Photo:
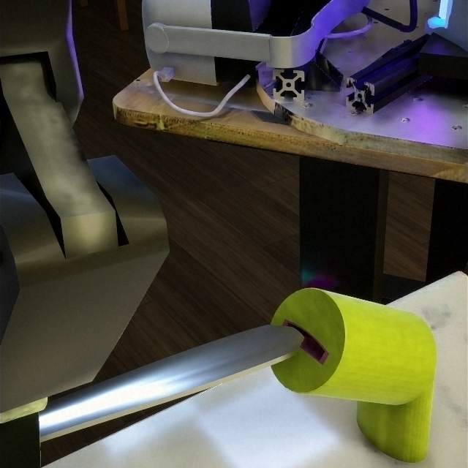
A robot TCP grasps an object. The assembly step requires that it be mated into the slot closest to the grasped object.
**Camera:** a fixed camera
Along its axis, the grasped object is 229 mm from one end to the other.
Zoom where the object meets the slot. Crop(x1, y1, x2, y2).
crop(150, 228, 390, 468)
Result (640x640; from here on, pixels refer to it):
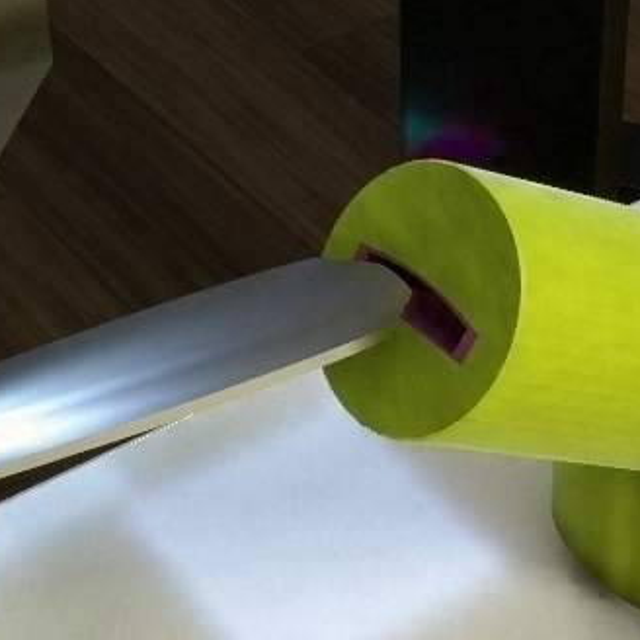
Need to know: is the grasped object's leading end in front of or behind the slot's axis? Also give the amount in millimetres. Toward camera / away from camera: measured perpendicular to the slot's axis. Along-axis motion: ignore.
0.5 mm in front
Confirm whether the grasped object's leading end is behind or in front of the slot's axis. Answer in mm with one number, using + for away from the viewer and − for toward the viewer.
-0.5
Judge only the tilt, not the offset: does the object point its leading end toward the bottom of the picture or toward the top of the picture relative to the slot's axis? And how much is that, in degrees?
24° up
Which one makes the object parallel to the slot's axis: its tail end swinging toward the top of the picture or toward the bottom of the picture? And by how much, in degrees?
24° up
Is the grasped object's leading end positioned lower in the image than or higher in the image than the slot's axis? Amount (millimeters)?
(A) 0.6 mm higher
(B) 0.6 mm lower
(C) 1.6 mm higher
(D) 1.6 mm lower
C
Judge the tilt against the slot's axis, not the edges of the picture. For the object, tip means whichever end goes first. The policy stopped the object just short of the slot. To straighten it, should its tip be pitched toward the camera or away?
Its tip should be pitched away from the camera.
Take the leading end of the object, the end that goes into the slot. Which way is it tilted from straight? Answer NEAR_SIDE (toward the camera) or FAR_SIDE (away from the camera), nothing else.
NEAR_SIDE
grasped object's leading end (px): [393, 280]
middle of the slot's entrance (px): [412, 298]
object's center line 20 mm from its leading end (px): [257, 328]
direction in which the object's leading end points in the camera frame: [0.82, -0.21, 0.53]
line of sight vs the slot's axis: 42°
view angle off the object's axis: 56°
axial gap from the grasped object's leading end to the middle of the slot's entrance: 4.3 mm
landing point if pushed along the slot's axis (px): [417, 285]
